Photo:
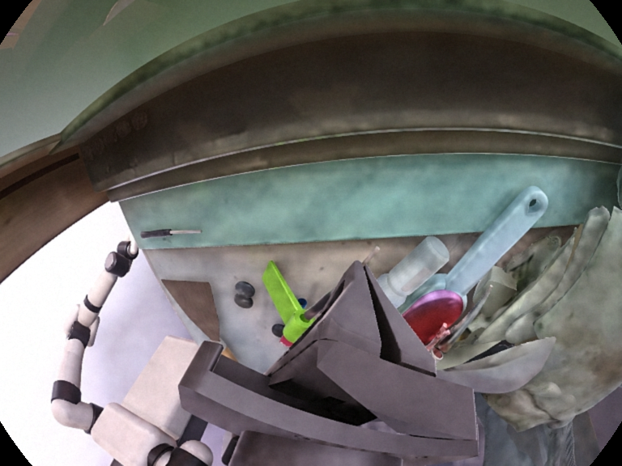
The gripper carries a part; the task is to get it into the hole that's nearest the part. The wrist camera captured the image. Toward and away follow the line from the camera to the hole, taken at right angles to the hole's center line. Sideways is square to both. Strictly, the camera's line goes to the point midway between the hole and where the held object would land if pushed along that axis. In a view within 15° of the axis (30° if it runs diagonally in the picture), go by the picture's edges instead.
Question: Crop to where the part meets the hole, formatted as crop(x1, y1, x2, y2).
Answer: crop(250, 280, 350, 380)
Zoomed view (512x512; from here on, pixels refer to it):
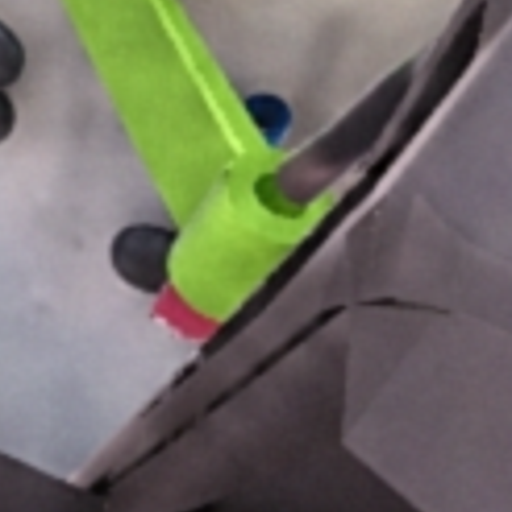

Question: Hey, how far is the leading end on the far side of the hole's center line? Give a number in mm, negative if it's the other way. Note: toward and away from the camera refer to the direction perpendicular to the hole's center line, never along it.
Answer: -5

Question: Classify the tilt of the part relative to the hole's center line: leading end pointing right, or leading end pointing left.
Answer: left

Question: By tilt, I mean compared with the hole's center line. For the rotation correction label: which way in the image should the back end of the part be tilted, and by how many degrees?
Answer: Left, 12°

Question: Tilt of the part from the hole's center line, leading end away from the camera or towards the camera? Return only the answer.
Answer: away

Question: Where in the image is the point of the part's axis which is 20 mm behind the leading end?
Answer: (378, 123)

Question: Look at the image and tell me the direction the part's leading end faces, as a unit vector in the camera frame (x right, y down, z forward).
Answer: [-0.54, 0.61, 0.58]

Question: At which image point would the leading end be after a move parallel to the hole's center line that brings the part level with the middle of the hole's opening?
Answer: (270, 216)

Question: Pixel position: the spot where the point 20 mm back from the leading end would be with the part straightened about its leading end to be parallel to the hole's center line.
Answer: (359, 99)
